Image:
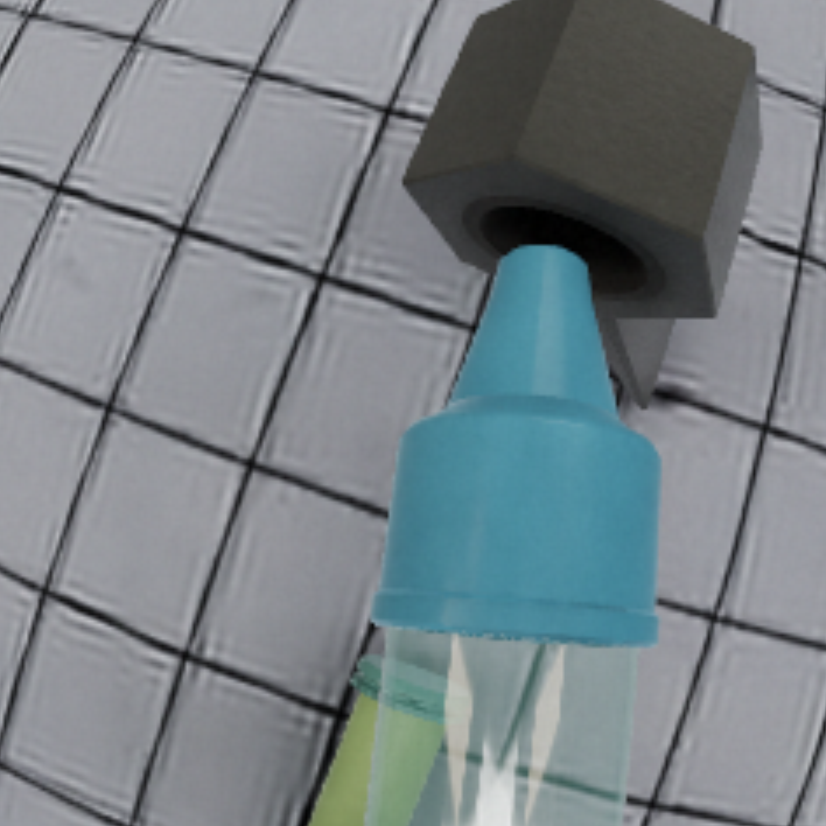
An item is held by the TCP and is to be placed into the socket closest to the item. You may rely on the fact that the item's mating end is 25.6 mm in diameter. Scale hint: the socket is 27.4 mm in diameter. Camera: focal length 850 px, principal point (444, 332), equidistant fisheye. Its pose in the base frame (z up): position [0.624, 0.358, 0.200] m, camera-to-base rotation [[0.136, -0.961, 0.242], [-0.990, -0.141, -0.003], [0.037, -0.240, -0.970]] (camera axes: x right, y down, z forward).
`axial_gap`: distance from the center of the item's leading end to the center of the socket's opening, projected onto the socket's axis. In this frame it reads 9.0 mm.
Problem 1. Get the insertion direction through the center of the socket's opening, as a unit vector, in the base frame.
[0.97, -0.23, 0.00]
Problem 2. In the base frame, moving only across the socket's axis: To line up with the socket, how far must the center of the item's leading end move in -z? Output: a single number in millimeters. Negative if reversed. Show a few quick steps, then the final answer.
Move right ≈ 2.1 mm, along [-0.23, -0.97, 0.04]
Move away from the camera ≈ 17.5 mm, along [-0.01, -0.04, -1.00]
z: 2.1 × 0.04 + 17.5 × -1.0 = -17.4 mm
So: 17.4
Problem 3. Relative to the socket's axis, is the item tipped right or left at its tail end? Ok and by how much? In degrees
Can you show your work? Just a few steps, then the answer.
Leading end at (543, 261)
50 mm back along its center line: (511, 657)
If it were straight, that would be at (402, 630)
The difference has a component of 108.8 px right
At about 8.48 px/mm, that's 108.8 / 8.48 = 12.8 mm
Its tail end leans asin(12.8 / 50) = 15° that way, so its leading end points left
So: 15° right
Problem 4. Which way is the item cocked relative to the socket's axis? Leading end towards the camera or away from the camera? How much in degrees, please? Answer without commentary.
7° away
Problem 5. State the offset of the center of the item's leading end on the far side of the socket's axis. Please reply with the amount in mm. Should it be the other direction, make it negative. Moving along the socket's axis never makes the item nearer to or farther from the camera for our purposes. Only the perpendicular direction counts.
-17.5
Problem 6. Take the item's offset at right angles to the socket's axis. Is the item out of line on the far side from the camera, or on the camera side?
On the camera side, 17.5 mm.
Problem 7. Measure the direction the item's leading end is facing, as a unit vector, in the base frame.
[0.99, 0.03, -0.12]
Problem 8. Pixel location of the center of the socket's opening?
(562, 252)
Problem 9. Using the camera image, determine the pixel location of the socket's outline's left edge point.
(478, 222)
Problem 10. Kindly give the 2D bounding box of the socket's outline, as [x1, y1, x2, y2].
[479, 206, 647, 293]
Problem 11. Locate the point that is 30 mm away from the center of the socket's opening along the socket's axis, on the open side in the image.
(495, 435)
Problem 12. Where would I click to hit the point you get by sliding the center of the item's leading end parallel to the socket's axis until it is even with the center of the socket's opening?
(565, 202)
